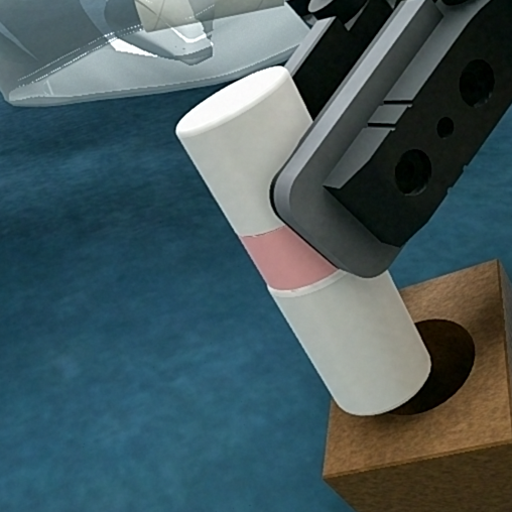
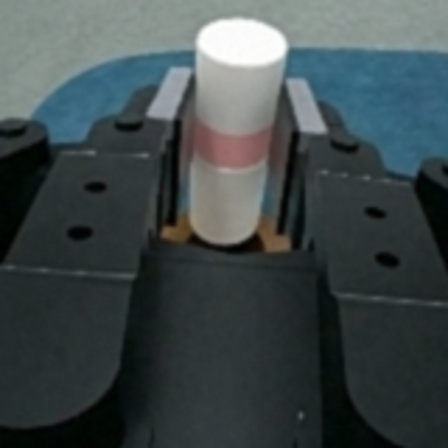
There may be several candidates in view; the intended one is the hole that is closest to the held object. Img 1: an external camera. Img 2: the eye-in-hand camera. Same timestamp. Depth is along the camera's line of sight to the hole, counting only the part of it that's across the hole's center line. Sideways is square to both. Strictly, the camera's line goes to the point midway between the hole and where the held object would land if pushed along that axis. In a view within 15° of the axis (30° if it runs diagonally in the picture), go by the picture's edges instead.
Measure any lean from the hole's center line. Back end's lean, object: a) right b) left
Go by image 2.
a
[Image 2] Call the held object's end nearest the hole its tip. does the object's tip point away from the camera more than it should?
yes
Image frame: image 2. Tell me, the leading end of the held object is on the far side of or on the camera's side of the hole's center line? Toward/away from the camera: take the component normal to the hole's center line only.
far side
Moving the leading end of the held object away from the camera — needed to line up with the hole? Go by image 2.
no
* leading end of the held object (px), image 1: x=383, y=380
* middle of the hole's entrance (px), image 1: x=418, y=365
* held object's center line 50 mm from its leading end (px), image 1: x=260, y=154
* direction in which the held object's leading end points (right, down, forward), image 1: [0.45, 0.76, 0.48]
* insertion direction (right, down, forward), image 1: [0.51, 0.61, 0.60]
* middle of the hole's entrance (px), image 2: x=224, y=249
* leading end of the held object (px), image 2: x=223, y=218
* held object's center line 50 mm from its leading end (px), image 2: x=238, y=76
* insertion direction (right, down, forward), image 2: [0.02, 0.80, 0.60]
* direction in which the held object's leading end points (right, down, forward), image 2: [-0.09, 0.68, 0.72]
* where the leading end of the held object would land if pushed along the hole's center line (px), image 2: x=224, y=231
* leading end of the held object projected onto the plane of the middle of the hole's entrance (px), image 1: x=394, y=394
